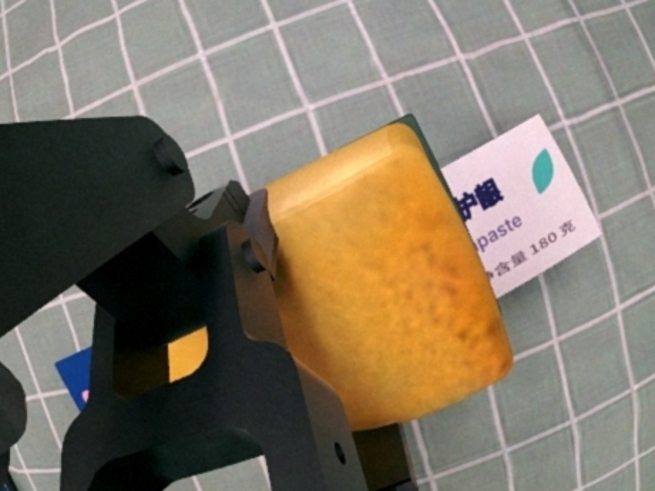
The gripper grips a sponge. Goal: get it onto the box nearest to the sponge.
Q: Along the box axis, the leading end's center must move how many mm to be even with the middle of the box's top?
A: Hard to tell when looking along the axis: about 15 to 33 mm. A side view would settle it.

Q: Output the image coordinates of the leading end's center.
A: (307, 286)

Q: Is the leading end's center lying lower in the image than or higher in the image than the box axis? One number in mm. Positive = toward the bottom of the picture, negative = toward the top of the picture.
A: -14.4

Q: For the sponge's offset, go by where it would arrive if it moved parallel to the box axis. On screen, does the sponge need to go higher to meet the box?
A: No

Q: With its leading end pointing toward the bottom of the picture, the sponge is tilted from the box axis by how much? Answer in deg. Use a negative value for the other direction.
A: -26.8

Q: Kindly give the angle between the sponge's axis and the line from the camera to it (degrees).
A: 35.6

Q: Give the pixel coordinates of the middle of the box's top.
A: (313, 316)

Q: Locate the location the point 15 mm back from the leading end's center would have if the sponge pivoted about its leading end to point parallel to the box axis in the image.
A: (302, 293)

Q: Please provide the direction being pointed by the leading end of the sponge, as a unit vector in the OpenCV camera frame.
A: [0.25, -0.41, 0.88]

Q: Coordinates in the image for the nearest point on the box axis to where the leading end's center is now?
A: (306, 333)

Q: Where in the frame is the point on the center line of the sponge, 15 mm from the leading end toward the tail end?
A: (297, 317)

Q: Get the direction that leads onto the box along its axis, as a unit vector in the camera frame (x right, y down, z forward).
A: [0.18, 0.05, 0.98]

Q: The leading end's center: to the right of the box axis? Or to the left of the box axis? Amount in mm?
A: 0.1 mm right

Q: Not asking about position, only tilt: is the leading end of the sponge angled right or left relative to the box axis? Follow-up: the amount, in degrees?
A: 5.2° right

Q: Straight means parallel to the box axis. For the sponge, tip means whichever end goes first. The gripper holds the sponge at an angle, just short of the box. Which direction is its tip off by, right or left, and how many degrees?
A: Right, 5.2 degrees
